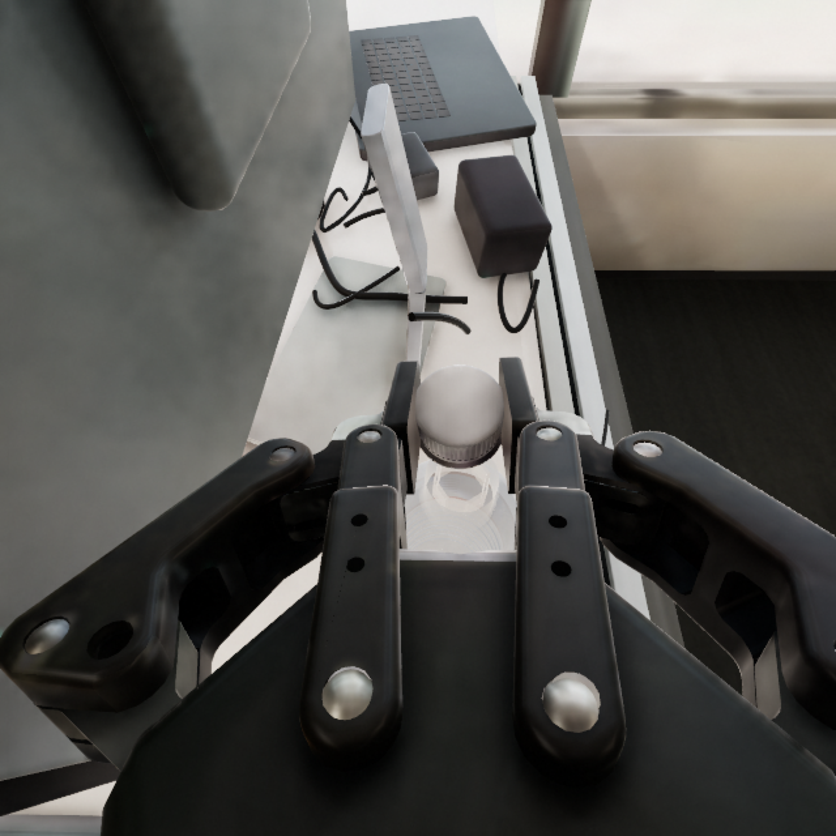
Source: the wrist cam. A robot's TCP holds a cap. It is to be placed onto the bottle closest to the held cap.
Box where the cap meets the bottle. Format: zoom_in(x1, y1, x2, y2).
zoom_in(390, 380, 560, 550)
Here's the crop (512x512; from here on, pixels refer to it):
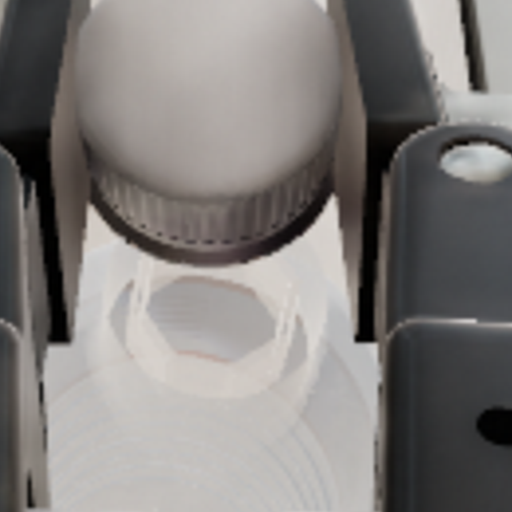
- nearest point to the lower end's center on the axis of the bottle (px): [243, 146]
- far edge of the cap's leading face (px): [227, 22]
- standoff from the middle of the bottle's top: 37 mm

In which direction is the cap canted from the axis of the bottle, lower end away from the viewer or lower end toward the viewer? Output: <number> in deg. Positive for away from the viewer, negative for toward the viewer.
7

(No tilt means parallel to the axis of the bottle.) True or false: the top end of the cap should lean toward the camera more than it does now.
False
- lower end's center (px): [208, 141]
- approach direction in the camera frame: [0.00, 0.51, 0.86]

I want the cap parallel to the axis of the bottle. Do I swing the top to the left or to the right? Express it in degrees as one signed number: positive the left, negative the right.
-4
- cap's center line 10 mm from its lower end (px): [207, 98]
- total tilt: 8°
